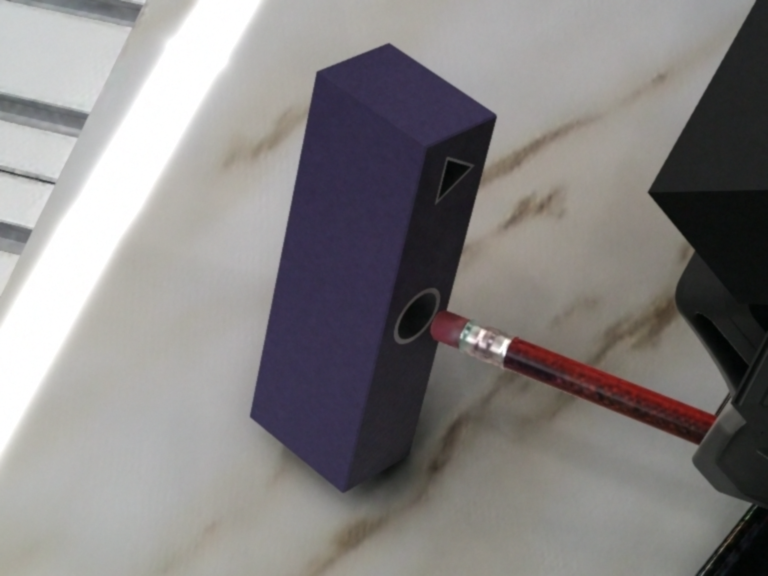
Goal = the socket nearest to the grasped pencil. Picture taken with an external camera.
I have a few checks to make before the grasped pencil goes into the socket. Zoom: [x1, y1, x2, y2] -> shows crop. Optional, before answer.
[370, 230, 580, 440]
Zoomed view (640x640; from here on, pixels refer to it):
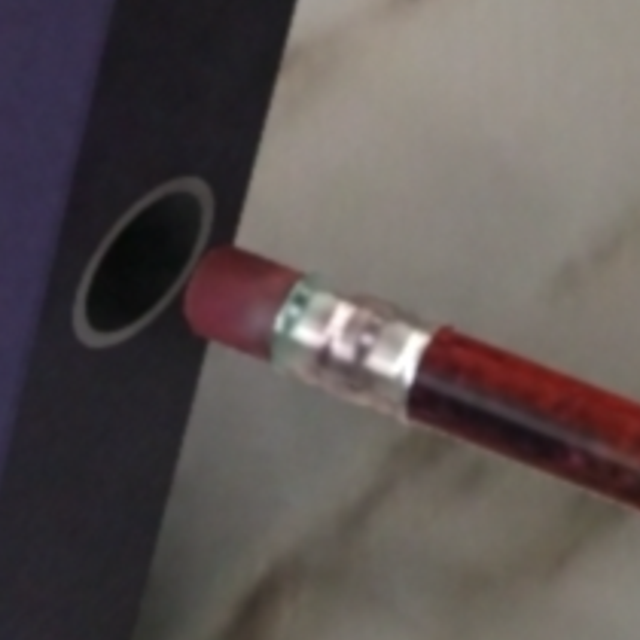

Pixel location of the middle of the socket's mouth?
(144, 262)

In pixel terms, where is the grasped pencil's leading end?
(202, 284)

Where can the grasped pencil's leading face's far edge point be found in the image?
(216, 296)

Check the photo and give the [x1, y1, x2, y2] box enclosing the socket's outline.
[84, 190, 202, 333]

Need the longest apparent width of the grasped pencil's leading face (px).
96 px

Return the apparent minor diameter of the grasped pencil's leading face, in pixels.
34 px

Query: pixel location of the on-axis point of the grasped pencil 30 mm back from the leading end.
(558, 425)

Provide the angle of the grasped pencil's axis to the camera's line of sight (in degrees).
69 deg

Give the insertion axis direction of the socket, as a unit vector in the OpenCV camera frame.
[-0.71, -0.53, 0.47]

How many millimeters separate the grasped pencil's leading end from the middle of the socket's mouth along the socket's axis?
3.8 mm

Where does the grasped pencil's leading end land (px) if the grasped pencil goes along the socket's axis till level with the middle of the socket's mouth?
(166, 257)

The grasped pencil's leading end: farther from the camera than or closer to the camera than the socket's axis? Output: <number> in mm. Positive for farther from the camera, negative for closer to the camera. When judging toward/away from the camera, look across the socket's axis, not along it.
2.6

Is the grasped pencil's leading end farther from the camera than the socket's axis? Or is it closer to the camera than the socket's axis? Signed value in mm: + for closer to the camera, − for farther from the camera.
-2.6

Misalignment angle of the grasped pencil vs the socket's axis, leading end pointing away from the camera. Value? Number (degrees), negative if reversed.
-4

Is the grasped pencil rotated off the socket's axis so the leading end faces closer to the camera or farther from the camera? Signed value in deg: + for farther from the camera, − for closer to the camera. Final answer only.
-4

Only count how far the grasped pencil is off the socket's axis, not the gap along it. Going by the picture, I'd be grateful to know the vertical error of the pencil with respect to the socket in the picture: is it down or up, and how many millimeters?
Up, 1.3 mm

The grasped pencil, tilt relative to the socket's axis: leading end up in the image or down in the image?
down

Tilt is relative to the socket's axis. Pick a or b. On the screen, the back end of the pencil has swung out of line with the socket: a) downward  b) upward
b
